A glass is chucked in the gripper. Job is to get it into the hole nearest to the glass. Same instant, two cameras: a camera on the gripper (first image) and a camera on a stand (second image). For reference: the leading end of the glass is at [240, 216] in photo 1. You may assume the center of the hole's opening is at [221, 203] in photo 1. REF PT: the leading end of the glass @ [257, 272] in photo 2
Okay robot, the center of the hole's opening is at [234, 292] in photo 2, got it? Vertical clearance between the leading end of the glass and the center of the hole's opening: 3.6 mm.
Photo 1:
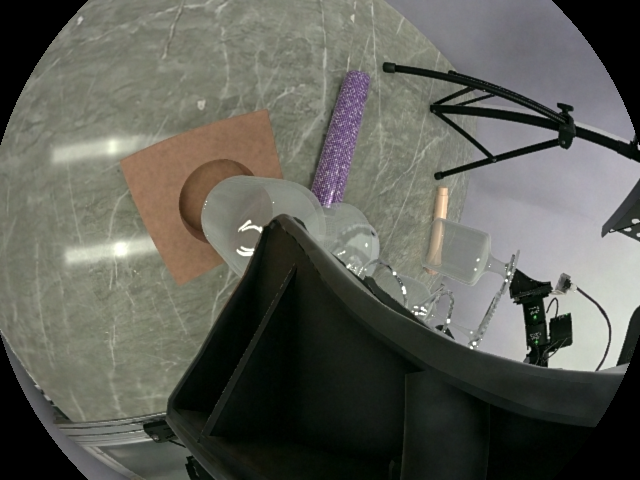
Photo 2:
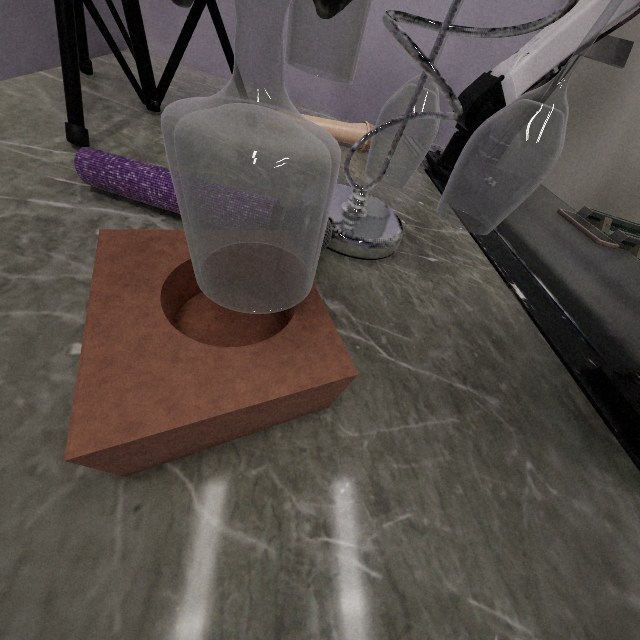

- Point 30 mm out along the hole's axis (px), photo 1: [231, 211]
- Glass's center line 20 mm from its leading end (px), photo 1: [249, 220]
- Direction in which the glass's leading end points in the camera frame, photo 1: [-0.65, -0.27, 0.71]
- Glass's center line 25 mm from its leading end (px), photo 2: [258, 235]
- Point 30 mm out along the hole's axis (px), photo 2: [233, 248]
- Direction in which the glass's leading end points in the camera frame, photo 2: [-0.20, 0.65, 0.74]
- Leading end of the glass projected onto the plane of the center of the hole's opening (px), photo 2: [257, 277]
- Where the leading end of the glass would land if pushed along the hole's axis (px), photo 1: [238, 214]

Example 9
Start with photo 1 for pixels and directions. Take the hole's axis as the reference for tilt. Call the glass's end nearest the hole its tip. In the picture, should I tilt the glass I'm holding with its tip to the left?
No

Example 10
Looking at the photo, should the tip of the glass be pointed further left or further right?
It should be pointed further right.

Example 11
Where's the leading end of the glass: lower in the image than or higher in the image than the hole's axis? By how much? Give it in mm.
13.0 mm lower

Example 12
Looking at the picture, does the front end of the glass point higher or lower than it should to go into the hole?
lower

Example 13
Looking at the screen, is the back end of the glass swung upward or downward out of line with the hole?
upward

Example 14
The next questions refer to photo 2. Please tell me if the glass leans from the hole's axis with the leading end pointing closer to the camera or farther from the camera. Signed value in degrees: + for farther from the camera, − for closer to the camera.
-4

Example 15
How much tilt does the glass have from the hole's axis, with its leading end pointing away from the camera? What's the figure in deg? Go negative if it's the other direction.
-4
